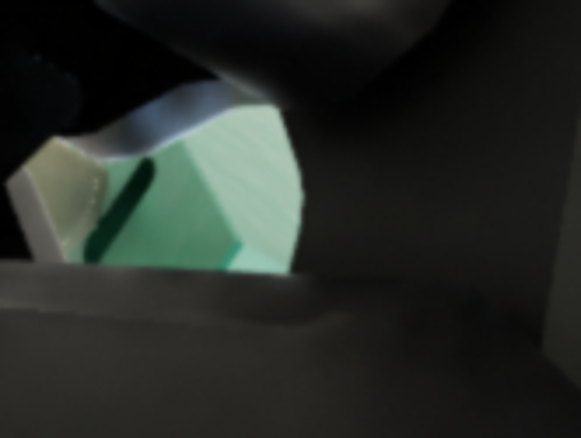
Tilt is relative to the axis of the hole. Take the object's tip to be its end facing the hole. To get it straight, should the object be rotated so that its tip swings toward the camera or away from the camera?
Toward the camera
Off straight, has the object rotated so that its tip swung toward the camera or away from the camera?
Away from the camera
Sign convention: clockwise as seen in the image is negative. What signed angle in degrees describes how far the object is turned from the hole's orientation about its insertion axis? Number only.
12
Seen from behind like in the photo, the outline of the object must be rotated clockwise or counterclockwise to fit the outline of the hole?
clockwise
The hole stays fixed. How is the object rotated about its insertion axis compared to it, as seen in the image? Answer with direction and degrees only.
counterclockwise 12 degrees
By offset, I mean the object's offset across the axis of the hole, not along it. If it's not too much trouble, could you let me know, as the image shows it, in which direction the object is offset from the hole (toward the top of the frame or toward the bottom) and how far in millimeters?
Toward the bottom of the frame, 2.0 mm
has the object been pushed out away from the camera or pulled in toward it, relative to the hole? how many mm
pushed out away from the camera, 1.9 mm
